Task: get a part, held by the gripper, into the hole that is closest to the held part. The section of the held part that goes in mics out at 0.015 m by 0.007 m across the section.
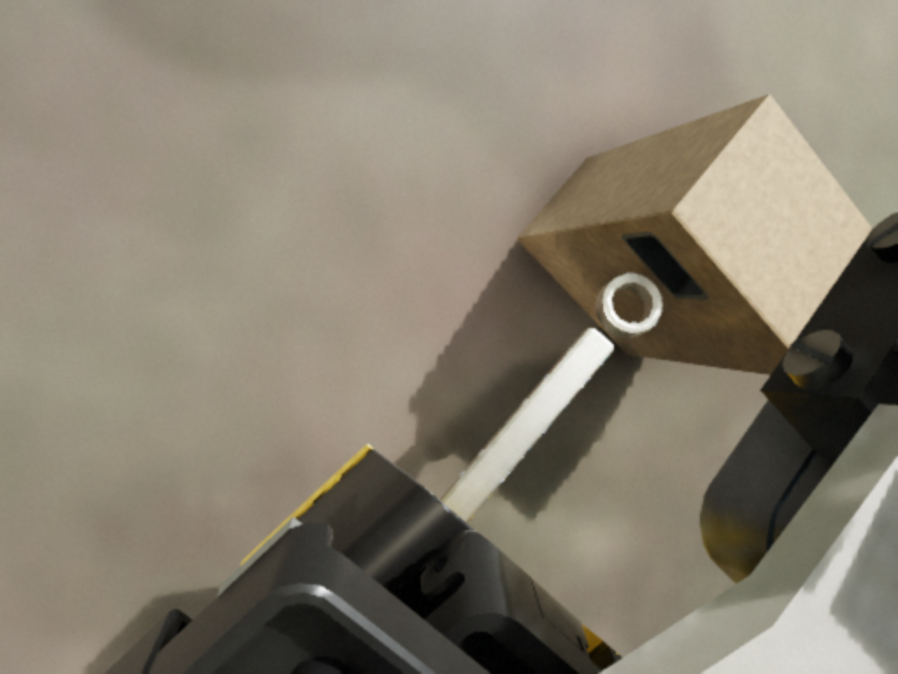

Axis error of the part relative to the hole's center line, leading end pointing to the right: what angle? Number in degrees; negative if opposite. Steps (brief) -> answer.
Leading end at [647, 283]
50 mm back along its center line: [514, 439]
If it were straight, that would be at [518, 441]
The difference has a component of 4.6 px to the left
At about 4.37 px/mm, that's 4.6 / 4.37 = 1.1 mm
Its rear end leans asin(1.1 / 50) = 1° that way, so its leading end points to the right
=> 1

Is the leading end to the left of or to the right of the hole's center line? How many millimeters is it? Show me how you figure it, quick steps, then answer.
Leading end at [647, 283], hole at [664, 266]
Gap along the axis ≈ 5.9 mm
Pushed straight in, it lands at [662, 265]
Its miss has a component of 2.4 px to the left
Scale that way ≈ 4.16 px/mm
Offset = 2.4 / 4.16 = 0.6 mm
=> Left, 0.6 mm

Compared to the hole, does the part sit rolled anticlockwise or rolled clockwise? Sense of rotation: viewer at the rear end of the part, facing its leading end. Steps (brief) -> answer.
Across its leading end, its midline runs from [633, 271] to [661, 295]
Matched to the hole, that would run from [636, 270] to [658, 296]
So it's rolled about 20° anticlockwise
=> Anticlockwise

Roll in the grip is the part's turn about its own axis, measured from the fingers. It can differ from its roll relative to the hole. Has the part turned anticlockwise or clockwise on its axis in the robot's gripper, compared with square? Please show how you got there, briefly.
Across its leading end, its midline runs from [633, 271] to [661, 295]
Square in the fingers, that would run from [636, 270] to [659, 296]
So it's rolled about 19° anticlockwise
=> Anticlockwise

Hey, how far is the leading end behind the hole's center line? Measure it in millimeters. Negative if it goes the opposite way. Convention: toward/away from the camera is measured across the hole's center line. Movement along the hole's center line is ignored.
0.4

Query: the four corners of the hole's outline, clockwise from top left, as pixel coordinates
[624, 238], [653, 235], [706, 295], [674, 295]

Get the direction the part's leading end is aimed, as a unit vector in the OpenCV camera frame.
[0.66, -0.73, 0.16]

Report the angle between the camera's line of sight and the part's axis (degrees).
68 degrees

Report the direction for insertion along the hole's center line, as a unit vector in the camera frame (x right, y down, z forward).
[0.64, -0.74, 0.17]
